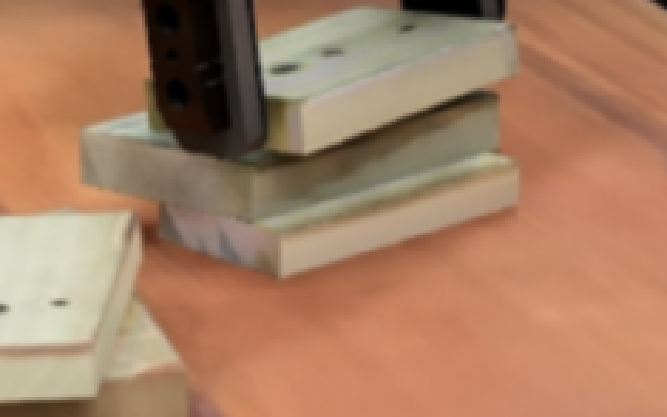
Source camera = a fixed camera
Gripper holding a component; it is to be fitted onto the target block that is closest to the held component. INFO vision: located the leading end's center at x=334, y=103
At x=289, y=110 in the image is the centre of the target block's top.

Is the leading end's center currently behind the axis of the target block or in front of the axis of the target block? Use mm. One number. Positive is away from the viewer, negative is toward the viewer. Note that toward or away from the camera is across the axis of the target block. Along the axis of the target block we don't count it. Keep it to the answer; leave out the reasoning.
-5
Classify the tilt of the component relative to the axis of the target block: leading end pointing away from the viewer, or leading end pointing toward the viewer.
toward
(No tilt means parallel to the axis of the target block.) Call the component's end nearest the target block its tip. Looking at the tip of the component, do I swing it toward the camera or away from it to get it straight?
Away
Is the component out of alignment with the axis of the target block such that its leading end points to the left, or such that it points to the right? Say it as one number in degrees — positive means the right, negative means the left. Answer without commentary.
+4
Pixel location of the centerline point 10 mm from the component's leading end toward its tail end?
x=329, y=57
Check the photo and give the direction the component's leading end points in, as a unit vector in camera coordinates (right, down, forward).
[0.13, 0.94, 0.31]
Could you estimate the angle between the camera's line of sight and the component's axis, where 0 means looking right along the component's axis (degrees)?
75°
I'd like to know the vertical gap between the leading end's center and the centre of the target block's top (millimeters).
3 mm
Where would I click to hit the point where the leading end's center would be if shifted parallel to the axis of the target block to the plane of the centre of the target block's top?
x=335, y=114
